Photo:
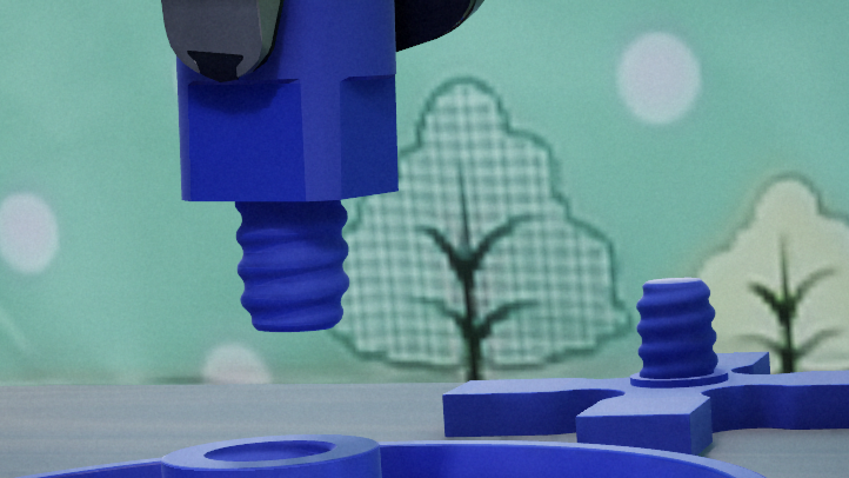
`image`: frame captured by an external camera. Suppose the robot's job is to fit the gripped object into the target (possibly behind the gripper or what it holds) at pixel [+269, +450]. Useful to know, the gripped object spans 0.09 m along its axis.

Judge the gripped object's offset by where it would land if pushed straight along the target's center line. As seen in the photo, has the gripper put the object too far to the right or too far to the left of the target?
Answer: It has put it too far to the right.
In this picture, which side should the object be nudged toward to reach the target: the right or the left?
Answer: It should be nudged toward the left.
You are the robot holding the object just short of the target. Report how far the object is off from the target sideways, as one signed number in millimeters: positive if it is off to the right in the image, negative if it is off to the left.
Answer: +7.1 mm
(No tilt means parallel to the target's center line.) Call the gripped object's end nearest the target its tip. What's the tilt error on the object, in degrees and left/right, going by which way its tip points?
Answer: 2° left
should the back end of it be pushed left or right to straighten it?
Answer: left
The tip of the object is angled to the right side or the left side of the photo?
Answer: It is angled to the left side.
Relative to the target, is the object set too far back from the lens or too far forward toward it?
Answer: Too far forward toward the lens, 2.8 mm.
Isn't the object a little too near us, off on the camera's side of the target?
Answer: Yes
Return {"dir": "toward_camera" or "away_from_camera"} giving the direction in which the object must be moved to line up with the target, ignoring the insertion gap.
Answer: {"dir": "away_from_camera"}
